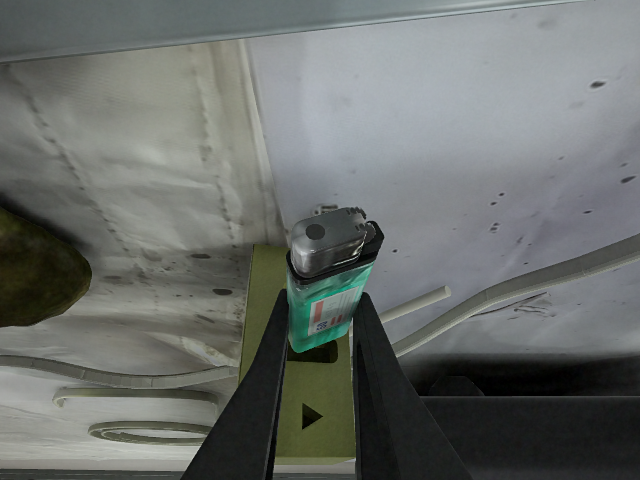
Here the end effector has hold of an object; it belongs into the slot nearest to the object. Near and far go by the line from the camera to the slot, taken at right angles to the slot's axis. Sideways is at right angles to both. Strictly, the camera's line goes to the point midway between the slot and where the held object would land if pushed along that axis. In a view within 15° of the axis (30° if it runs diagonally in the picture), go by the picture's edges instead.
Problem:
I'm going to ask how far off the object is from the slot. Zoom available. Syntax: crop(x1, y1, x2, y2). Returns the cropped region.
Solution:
crop(240, 220, 440, 420)
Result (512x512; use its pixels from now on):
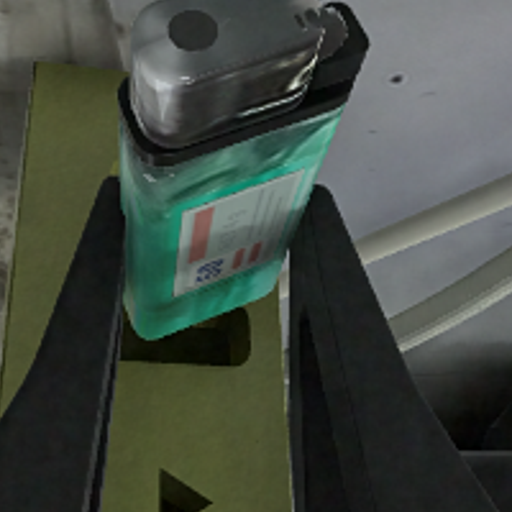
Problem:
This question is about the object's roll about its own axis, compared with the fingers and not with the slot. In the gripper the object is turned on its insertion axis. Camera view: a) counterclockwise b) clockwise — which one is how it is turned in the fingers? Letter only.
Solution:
a
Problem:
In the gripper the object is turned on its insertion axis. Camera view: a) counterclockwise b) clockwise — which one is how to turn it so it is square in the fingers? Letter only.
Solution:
b
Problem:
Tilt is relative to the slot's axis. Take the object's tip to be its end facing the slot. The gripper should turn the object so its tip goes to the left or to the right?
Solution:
So the tip goes to the left.
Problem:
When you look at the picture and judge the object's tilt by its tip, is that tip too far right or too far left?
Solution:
The tip is too far right.
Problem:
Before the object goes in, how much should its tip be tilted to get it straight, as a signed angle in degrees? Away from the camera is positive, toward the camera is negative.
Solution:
-6°
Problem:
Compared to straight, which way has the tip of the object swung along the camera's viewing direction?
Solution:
Away from the camera
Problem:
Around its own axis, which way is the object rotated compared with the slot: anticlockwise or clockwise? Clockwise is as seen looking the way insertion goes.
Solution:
anticlockwise
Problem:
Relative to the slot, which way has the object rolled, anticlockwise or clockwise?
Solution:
anticlockwise
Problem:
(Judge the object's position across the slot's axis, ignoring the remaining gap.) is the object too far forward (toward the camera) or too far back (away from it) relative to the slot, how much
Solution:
too far back, 2 mm
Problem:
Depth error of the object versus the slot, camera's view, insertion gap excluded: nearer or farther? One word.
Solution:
farther
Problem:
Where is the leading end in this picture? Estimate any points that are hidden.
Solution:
(199, 289)
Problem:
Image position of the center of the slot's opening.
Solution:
(178, 330)
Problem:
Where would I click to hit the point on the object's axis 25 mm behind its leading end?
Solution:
(210, 231)
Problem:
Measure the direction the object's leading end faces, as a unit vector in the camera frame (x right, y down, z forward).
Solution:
[-0.07, 0.54, 0.84]
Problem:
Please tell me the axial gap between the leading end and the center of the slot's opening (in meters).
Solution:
0.015
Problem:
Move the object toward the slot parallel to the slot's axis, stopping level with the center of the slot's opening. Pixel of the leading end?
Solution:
(180, 319)
